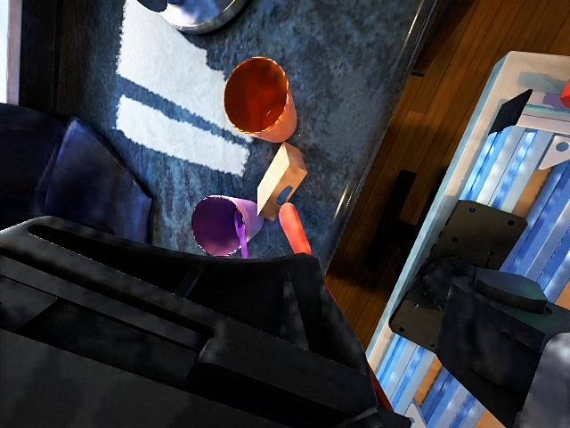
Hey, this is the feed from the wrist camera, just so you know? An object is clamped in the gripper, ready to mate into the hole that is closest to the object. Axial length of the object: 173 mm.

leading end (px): x=283, y=207
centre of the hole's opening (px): x=283, y=195
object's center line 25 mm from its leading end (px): x=290, y=222
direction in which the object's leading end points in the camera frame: [-0.24, -0.56, 0.79]
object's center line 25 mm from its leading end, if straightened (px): x=286, y=225
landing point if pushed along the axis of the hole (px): x=281, y=195
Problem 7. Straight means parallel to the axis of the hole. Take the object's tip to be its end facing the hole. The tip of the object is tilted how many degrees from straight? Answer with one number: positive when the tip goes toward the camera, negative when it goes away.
-5.4°
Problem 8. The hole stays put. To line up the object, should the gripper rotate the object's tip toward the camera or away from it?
Rotate the tip 5.4° toward the camera.
